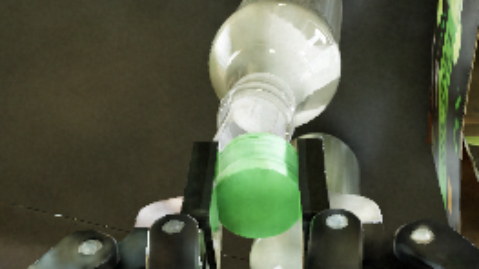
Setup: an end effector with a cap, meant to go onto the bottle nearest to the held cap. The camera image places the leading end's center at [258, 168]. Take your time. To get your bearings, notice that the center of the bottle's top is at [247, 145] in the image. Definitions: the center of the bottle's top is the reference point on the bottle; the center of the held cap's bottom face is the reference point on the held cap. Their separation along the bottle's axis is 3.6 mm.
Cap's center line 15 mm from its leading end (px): [258, 200]
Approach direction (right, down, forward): [0.14, -0.48, 0.86]
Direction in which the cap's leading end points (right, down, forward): [0.01, -0.60, 0.80]
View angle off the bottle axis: 27 degrees
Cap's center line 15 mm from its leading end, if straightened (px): [251, 193]
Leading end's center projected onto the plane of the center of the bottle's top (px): [260, 162]
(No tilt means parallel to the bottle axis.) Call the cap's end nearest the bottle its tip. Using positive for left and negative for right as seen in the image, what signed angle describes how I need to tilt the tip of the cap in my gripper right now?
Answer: -9°
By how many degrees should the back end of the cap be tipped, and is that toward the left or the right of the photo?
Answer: 9°, toward the left.
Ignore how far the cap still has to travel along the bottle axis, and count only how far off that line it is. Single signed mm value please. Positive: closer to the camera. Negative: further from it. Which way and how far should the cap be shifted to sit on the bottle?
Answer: 4.3
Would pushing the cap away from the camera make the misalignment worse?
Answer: Yes
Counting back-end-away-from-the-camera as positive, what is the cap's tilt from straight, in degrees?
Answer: 6 degrees
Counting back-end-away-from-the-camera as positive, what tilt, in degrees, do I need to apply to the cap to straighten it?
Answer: -6 degrees
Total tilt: 11 degrees
